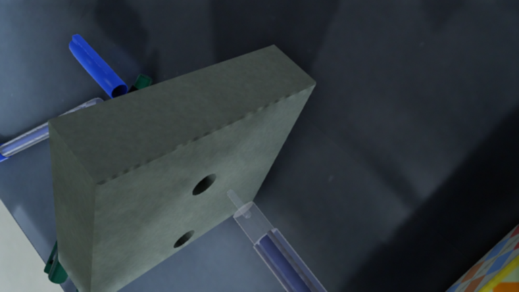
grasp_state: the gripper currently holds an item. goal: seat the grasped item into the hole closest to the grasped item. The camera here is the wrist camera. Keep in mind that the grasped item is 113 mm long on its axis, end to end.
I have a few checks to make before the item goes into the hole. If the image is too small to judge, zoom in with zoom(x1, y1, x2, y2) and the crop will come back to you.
zoom(150, 120, 320, 290)
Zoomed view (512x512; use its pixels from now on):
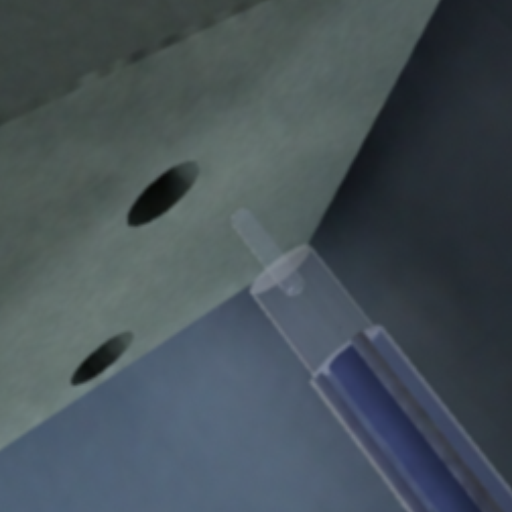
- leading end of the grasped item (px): [236, 211]
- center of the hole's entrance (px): [164, 193]
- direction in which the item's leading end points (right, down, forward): [-0.61, -0.71, 0.35]
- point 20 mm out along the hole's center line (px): [279, 324]
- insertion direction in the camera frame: [-0.66, -0.68, 0.32]
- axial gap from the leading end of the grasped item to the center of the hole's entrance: 10.5 mm
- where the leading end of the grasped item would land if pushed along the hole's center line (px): [172, 140]
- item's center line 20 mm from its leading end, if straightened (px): [367, 357]
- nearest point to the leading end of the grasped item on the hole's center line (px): [223, 261]

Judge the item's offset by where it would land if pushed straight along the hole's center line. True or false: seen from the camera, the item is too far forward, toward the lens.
True

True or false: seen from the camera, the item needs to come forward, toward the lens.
False

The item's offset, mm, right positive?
4.5 mm

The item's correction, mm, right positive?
-4.5 mm

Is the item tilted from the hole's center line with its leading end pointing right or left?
right

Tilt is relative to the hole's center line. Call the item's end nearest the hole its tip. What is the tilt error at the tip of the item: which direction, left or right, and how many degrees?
Right, 4°
